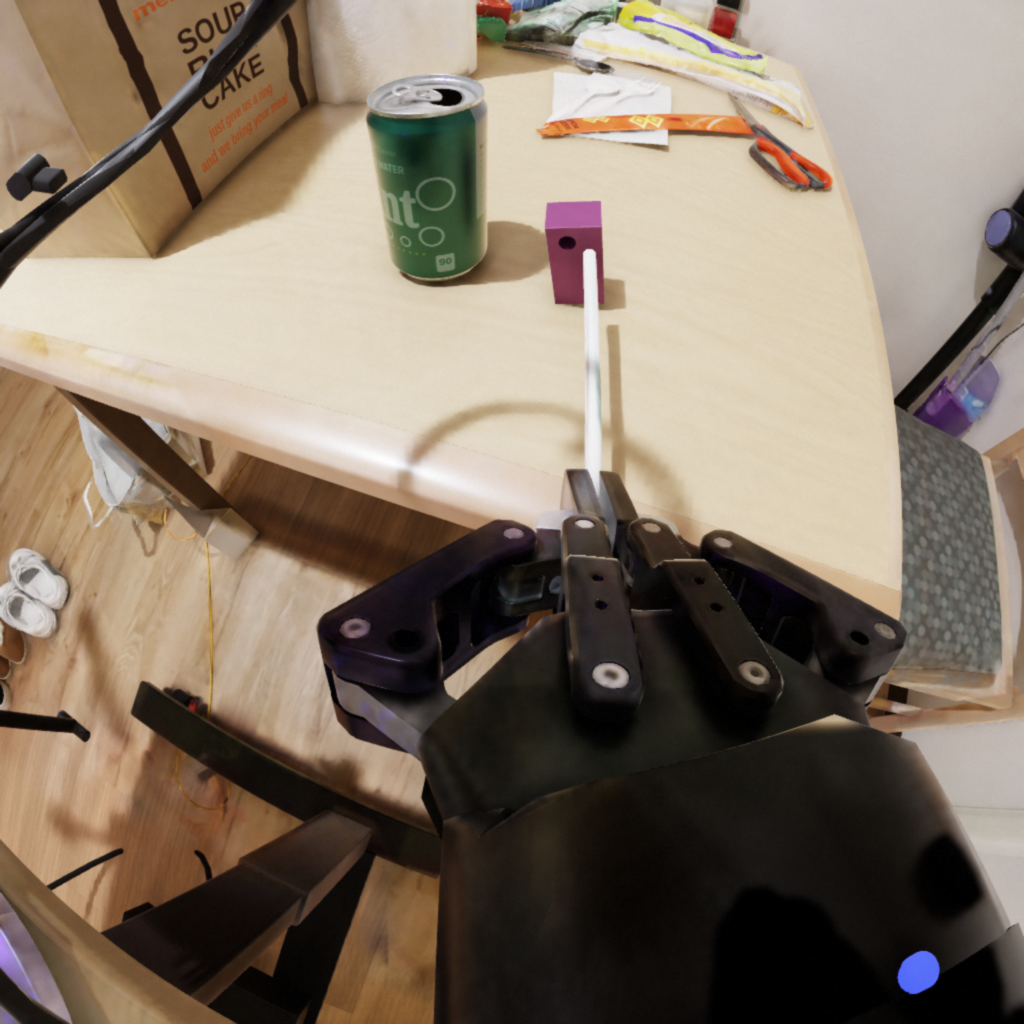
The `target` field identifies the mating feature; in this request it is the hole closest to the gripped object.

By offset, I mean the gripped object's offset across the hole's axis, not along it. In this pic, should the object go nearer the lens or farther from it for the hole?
Farther
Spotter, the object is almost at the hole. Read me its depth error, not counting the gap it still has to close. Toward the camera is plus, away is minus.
+4.1 mm
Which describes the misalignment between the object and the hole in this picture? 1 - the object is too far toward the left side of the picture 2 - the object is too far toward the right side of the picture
2
